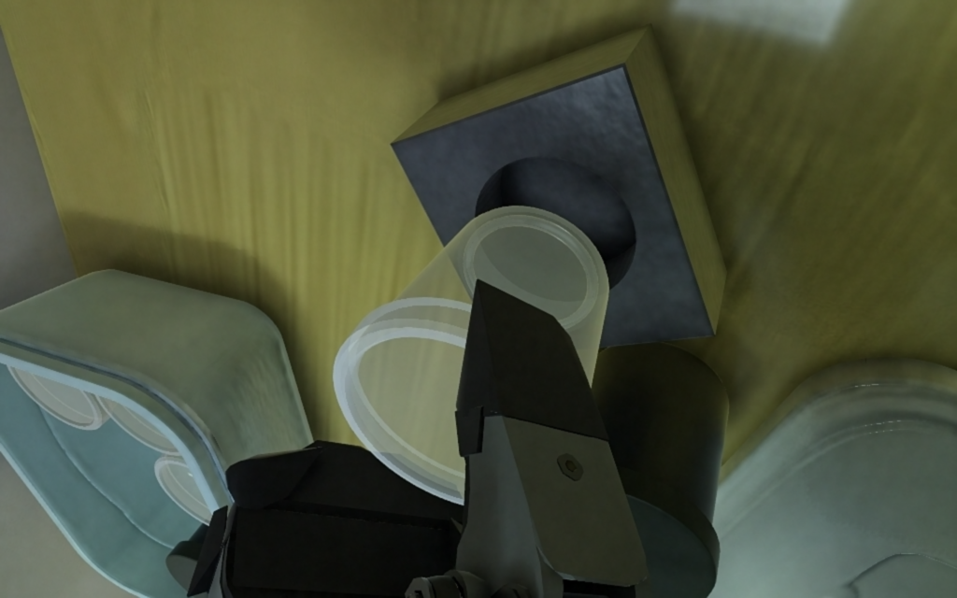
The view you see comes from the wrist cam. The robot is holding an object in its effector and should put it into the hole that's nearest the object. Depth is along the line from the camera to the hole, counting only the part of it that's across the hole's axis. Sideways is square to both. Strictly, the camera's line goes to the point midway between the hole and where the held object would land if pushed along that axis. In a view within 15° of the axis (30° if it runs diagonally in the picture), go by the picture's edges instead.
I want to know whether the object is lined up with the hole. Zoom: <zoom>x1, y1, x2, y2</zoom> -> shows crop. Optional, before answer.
<zoom>350, 70, 750, 470</zoom>
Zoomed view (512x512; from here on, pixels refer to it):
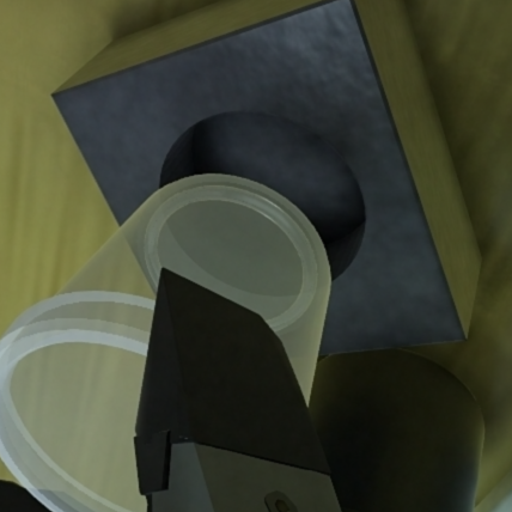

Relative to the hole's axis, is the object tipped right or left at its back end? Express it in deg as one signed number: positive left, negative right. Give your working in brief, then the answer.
Leading end at [230, 259]
50 mm back along its center line: [144, 424]
If it were straight, that would be at [137, 420]
The difference has a component of 8.1 px right
At about 5.82 px/mm, that's 8.1 / 5.82 = 1.4 mm
Its back end leans asin(1.4 / 50) = 2° that way, so its leading end points left
Answer: -2

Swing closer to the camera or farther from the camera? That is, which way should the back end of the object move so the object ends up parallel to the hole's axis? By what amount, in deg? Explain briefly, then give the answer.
Leading end at [230, 259]
50 mm back along its center line: [144, 424]
If it were straight, that would be at [137, 420]
The difference has a component of 0.5 px farther from the camera
At about 3.61 px/mm, that's 0.5 / 3.61 = 0.1 mm
Its back end leans asin(0.1 / 50) = 0° that way
Answer: 0°

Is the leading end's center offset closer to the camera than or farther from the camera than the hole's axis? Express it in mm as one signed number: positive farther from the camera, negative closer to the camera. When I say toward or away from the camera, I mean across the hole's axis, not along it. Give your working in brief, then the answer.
Leading end at [230, 259], hole at [258, 209]
Gap along the axis ≈ 17.6 mm
Pushed straight in, it lands at [255, 217]
Its miss has a component of 8.1 px farther from the camera
Scale that way ≈ 3.56 px/mm
Offset = 8.1 / 3.56 = 2.3 mm
Answer: +2.3
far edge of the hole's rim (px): [217, 279]
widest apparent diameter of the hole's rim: 214 px
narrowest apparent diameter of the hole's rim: 176 px
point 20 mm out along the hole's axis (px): [230, 258]
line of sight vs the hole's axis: 36°
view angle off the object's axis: 40°
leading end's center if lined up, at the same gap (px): [233, 251]
